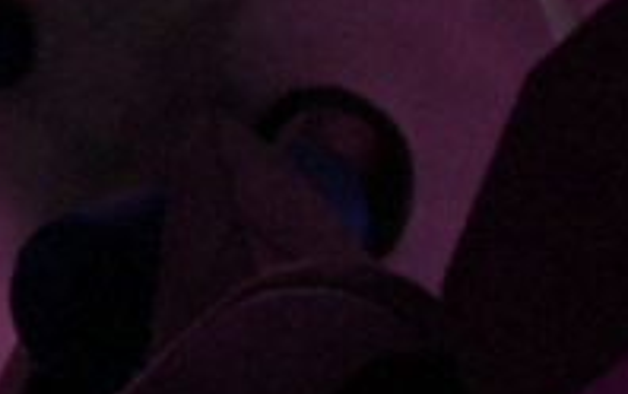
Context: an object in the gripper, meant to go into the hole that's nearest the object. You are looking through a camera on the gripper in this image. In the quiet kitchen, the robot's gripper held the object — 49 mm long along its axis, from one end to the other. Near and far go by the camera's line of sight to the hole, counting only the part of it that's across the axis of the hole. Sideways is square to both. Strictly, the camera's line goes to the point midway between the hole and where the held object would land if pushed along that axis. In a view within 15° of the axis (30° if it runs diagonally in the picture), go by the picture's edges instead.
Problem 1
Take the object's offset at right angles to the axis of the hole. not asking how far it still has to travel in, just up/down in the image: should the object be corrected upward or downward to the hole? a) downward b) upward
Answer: b
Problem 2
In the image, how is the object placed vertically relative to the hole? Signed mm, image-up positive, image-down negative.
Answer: -2 mm
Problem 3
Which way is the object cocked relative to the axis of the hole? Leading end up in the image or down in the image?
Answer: down
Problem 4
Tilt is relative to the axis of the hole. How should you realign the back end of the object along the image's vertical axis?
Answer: Tilt it down
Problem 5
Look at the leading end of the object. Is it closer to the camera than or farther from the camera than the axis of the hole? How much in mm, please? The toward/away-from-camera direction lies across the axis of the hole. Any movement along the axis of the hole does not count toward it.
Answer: 3 mm farther
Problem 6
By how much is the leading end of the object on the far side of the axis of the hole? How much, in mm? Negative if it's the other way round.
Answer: 3
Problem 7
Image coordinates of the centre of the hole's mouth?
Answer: (328, 180)
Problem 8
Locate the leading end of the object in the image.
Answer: (307, 206)
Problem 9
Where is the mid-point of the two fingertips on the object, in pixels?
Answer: (177, 203)
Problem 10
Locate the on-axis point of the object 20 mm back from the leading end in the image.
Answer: (229, 240)
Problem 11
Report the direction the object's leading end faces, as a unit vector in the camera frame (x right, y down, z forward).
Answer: [0.43, 0.04, 0.90]
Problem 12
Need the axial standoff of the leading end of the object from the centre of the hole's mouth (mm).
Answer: 2
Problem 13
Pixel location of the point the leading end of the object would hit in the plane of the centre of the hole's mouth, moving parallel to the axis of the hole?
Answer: (313, 203)
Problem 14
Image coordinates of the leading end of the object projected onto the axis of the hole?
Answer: (322, 183)
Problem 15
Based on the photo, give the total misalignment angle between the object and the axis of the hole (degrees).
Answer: 2
